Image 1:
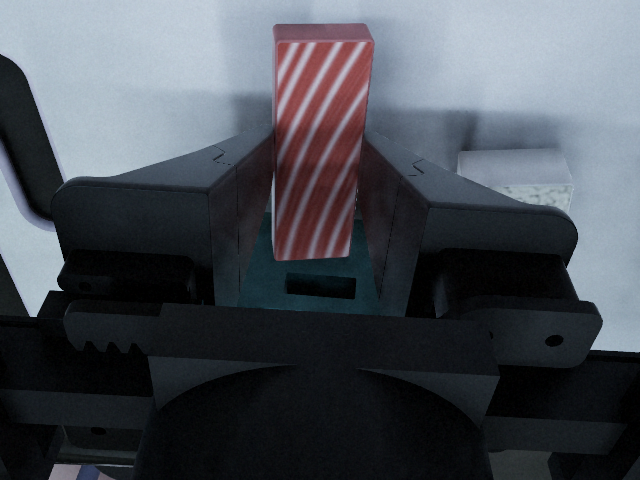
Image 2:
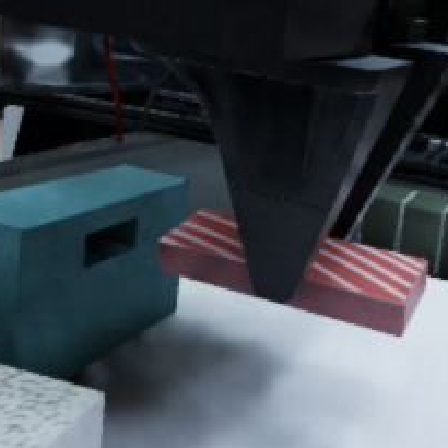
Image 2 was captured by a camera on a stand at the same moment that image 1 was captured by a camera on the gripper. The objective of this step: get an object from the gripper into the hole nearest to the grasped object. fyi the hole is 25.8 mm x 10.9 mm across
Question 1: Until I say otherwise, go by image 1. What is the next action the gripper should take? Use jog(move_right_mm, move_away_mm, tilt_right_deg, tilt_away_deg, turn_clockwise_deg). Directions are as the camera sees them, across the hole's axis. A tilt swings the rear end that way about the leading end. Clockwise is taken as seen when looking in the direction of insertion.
jog(3.9, 5.5, -1, 1, 13)
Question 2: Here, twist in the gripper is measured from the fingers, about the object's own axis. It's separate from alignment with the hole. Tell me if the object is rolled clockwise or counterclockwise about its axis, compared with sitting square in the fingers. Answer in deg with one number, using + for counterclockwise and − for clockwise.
+9.1
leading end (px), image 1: (310, 249)
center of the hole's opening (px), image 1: (320, 285)
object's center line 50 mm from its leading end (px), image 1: (318, 118)
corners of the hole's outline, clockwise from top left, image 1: (286, 272), (356, 278), (355, 299), (282, 293)
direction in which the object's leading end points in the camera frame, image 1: [-0.05, 0.74, 0.67]
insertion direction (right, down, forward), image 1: [-0.03, 0.75, 0.66]
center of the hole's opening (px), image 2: (112, 241)
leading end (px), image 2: (180, 237)
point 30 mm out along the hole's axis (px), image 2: (193, 263)
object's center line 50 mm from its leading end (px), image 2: (329, 275)
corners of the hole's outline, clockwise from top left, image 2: (85, 234), (138, 216), (135, 247), (83, 269)
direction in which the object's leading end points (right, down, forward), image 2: [-0.92, -0.17, 0.36]
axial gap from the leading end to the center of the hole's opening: 22.5 mm
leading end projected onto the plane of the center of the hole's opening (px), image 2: (120, 221)
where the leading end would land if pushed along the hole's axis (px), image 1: (309, 296)
